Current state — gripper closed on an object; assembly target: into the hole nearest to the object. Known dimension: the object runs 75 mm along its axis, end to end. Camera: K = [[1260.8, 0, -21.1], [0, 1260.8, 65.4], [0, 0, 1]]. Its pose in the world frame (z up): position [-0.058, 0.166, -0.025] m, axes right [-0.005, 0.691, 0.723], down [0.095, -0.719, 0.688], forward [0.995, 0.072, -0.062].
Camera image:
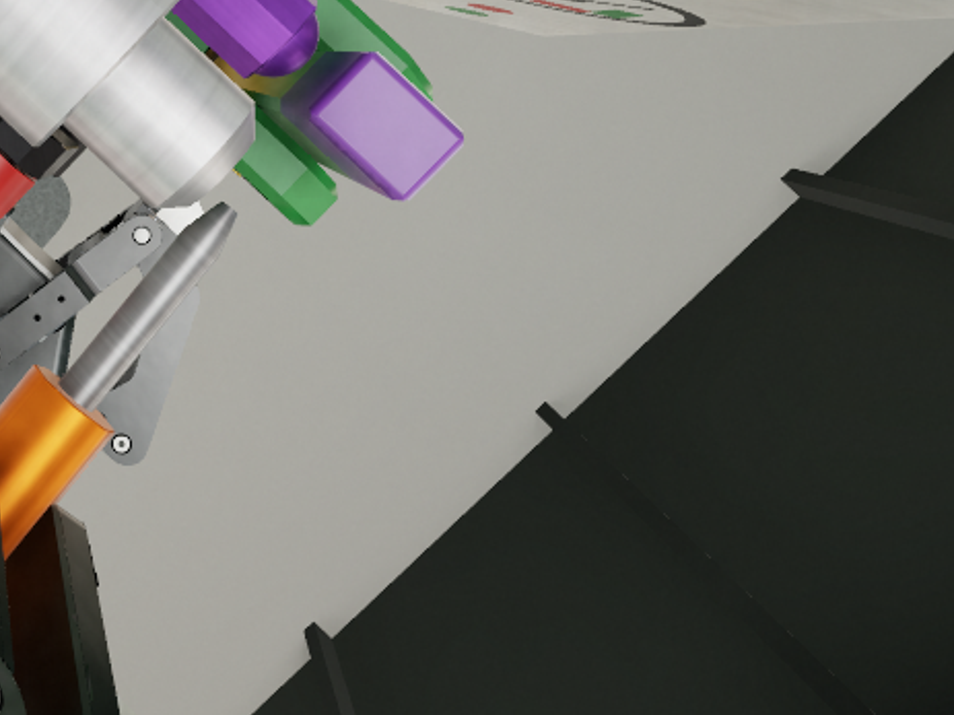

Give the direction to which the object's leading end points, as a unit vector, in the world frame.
[-0.05, 1.00, -0.07]

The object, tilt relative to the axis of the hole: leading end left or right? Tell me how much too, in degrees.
Left, 5°

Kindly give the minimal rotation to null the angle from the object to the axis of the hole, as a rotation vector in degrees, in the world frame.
[4, 1, 5]

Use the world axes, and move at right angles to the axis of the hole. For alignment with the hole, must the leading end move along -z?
Yes

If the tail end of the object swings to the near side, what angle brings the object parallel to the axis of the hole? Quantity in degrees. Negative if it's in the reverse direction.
-4

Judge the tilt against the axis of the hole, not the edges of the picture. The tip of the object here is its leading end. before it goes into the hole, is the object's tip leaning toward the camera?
no

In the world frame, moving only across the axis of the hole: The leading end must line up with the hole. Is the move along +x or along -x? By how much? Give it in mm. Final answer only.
+x, 8 mm

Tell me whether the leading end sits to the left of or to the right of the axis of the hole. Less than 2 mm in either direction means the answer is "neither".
Right

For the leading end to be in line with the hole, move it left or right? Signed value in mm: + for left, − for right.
+3

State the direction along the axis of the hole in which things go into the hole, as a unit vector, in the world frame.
[-0.13, 0.99, 0.00]
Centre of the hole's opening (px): [235, 169]
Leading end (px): [229, 207]
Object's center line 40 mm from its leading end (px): [42, 437]
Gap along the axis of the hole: 4 mm
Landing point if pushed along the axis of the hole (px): [252, 184]
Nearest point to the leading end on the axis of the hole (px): [213, 191]
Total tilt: 6°
